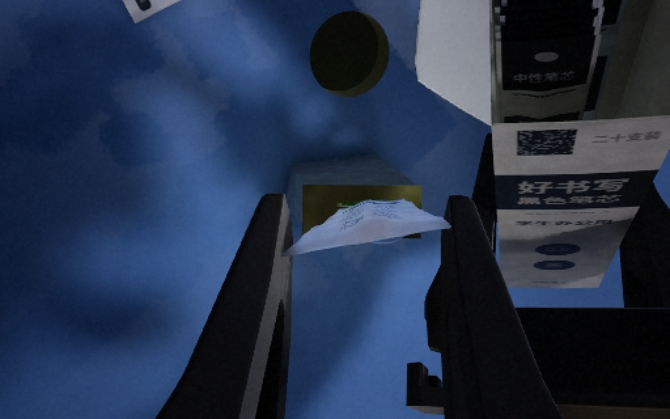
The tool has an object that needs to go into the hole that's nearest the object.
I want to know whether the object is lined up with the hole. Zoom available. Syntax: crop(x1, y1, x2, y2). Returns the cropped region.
crop(310, 130, 450, 270)
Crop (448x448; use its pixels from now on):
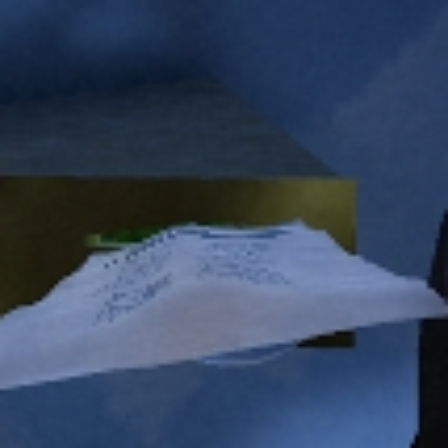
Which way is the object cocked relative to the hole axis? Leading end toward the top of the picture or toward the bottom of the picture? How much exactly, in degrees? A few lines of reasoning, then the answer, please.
Leading end at [198, 238]
50 mm back along its center line: [196, 252]
If it were straight, that would be at [204, 251]
The difference has a component of 1.0 px toward the bottom of the picture
At about 9.96 px/mm, that's 1.0 / 9.96 = 0.1 mm
Its rear end leans asin(0.1 / 50) = 0° that way
Answer: 0°
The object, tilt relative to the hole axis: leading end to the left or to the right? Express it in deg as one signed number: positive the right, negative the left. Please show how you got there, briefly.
Leading end at [198, 238]
50 mm back along its center line: [196, 252]
If it were straight, that would be at [204, 251]
The difference has a component of 7.4 px to the left
At about 9.98 px/mm, that's 7.4 / 9.98 = 0.7 mm
Its rear end leans asin(0.7 / 50) = 1° that way, so its leading end points to the right
Answer: 1
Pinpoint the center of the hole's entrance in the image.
[200, 235]
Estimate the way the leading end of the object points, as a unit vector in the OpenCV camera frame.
[0.06, -0.04, 1.00]
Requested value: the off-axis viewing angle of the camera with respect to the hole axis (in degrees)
2°
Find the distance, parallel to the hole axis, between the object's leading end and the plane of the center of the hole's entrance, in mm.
Hard to tell when looking along the axis: roughly 14 to 45 mm. A side view would help.
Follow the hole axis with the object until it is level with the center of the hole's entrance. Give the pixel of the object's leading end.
[196, 233]
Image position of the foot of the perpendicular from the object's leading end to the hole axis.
[203, 241]
